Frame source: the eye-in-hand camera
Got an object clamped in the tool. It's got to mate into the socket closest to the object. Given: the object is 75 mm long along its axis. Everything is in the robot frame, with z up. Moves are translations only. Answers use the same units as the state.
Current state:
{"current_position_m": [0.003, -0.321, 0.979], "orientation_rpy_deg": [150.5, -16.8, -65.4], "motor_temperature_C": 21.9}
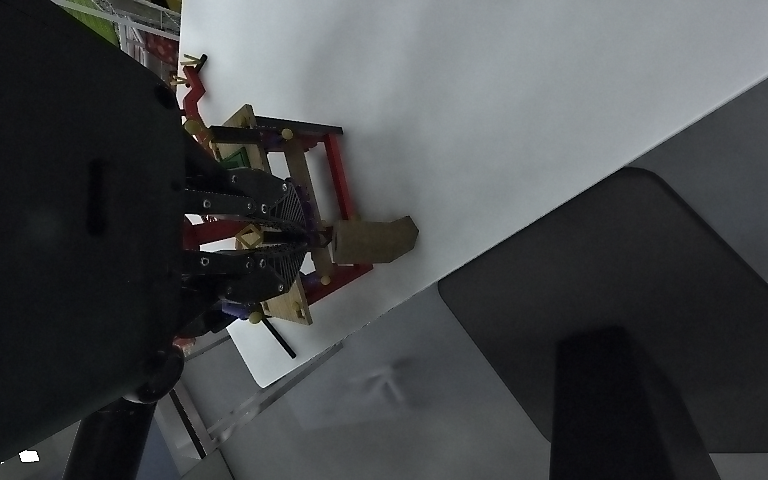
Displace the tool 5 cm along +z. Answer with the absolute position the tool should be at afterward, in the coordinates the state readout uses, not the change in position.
[0.003, -0.321, 1.029]
